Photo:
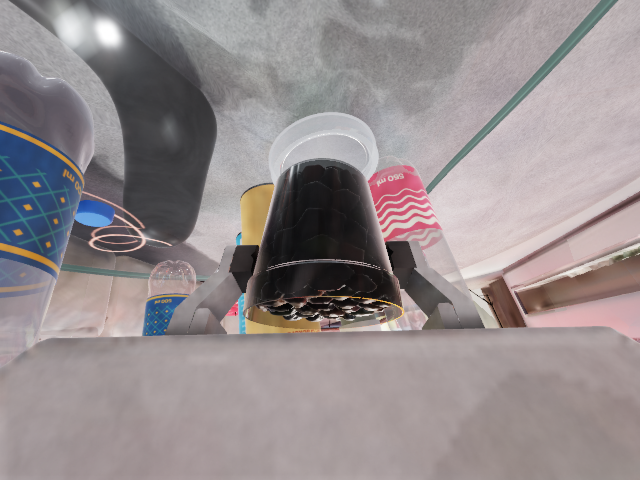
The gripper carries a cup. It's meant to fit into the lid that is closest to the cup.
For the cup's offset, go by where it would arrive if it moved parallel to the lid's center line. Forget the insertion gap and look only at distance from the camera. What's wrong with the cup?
Too close to the camera.
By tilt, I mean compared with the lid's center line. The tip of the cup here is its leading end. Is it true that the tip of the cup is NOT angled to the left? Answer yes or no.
yes
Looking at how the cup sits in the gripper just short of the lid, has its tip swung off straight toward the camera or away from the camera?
Its tip has swung 4° away from the camera.
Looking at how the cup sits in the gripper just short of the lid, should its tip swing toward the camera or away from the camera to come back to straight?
Its tip should swing 4° toward the camera.
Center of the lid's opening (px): [325, 173]
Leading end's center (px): [321, 192]
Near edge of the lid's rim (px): [318, 136]
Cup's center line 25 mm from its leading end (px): [322, 231]
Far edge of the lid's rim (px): [330, 198]
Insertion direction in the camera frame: [-0.17, -0.89, 0.42]
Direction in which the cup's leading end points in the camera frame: [-0.01, -0.88, 0.47]
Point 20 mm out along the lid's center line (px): [331, 198]
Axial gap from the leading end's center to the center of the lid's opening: 24.1 mm
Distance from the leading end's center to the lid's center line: 15.5 mm
